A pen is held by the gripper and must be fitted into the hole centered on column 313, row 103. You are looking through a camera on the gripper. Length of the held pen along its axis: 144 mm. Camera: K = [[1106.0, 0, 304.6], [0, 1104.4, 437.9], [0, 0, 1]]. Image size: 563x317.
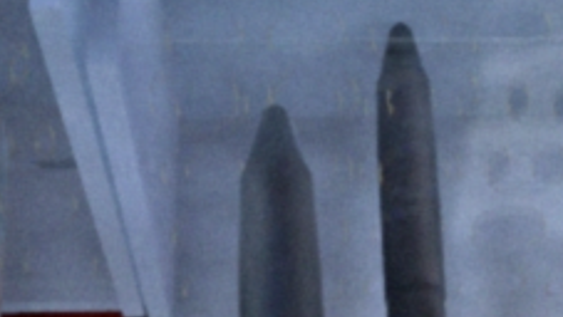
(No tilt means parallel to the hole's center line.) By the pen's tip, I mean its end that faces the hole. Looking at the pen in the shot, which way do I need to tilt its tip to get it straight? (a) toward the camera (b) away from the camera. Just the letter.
a
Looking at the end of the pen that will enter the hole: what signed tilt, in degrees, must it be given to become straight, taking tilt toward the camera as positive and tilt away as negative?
5°
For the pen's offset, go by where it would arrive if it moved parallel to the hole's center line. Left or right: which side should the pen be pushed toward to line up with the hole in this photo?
right
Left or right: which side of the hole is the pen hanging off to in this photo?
left
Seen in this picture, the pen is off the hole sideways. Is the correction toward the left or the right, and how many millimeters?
Toward the right, 5.6 mm
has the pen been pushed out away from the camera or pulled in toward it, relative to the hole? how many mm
pulled in toward the camera, 2.8 mm
